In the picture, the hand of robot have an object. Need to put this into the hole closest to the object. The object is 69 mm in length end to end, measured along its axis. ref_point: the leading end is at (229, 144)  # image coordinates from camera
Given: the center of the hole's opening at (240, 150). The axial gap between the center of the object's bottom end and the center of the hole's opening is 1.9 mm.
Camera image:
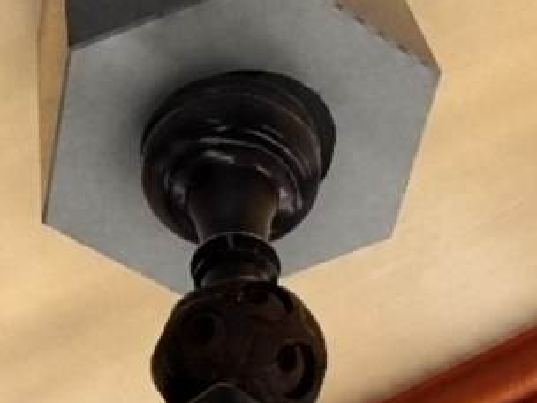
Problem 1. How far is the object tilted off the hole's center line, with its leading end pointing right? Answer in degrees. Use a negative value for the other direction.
7
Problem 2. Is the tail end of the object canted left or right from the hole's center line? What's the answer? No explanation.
left
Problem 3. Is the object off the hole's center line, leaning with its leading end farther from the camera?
yes
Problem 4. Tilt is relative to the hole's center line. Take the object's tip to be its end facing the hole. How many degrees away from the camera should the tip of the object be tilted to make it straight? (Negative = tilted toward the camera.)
-2°
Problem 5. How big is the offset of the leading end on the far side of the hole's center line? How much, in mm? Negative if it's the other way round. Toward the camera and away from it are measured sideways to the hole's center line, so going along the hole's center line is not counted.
-3.4
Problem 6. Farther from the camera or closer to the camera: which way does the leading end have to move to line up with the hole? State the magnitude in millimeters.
farther, 3.4 mm
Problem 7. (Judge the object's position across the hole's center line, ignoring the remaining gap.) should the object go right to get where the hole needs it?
yes
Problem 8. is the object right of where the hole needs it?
no
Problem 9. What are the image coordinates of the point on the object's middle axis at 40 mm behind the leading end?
(236, 344)
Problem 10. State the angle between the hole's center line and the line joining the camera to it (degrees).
41°
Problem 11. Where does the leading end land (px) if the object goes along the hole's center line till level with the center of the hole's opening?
(227, 137)
